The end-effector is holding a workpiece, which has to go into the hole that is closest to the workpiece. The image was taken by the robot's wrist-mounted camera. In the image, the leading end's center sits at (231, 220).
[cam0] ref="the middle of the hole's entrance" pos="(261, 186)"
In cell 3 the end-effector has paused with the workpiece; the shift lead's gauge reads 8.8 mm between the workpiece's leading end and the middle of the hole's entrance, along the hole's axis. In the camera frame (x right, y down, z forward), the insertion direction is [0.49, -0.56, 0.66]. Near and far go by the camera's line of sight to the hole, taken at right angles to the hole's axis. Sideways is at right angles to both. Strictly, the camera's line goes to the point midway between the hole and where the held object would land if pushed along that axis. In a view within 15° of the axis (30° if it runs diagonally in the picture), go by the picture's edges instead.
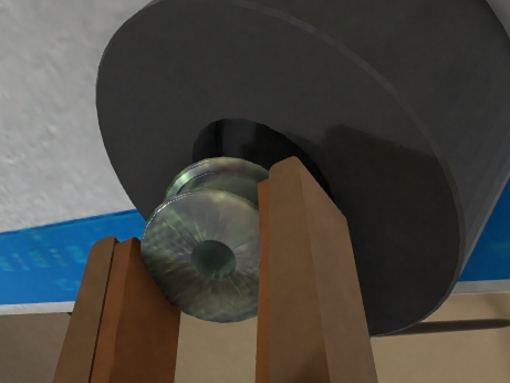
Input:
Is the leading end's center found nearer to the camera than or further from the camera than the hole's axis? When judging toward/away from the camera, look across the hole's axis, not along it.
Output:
nearer

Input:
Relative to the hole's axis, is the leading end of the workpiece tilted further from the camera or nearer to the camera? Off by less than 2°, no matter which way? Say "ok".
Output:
further

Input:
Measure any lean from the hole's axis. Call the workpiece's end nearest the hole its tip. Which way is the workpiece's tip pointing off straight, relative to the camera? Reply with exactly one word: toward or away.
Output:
away

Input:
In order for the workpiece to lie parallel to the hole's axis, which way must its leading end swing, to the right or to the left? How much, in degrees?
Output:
right, 8°

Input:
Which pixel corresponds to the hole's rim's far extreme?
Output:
(230, 223)

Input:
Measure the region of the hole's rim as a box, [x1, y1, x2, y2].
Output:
[192, 118, 335, 250]

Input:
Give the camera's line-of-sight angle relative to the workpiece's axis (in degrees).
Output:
33°

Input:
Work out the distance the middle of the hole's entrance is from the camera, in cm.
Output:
12.8 cm

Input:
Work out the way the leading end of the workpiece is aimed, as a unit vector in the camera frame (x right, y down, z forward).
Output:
[0.18, -0.40, 0.90]

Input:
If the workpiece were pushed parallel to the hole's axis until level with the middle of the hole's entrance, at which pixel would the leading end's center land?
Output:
(261, 183)
